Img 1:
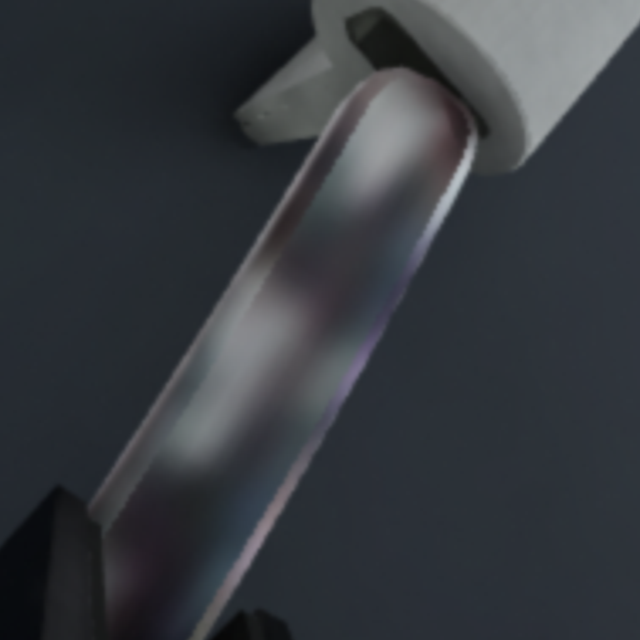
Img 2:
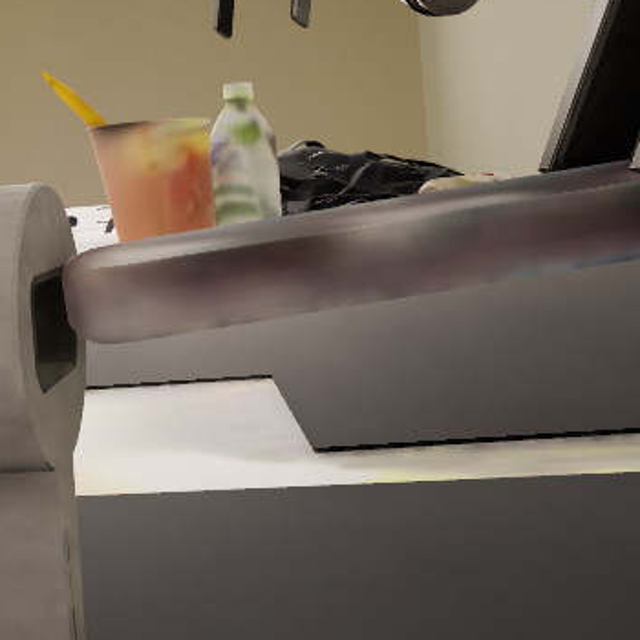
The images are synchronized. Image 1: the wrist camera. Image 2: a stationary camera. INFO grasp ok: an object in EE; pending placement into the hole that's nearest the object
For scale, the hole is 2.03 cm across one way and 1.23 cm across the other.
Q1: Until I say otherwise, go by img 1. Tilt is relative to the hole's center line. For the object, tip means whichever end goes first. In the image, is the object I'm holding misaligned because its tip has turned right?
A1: No
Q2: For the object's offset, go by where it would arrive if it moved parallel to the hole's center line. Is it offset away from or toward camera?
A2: Toward
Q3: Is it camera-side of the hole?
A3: Yes.
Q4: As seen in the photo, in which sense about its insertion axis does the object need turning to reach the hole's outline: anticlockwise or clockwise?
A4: clockwise
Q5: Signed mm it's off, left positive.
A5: -2.6 mm
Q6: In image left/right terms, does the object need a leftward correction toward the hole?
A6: Yes
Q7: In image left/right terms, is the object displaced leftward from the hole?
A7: No
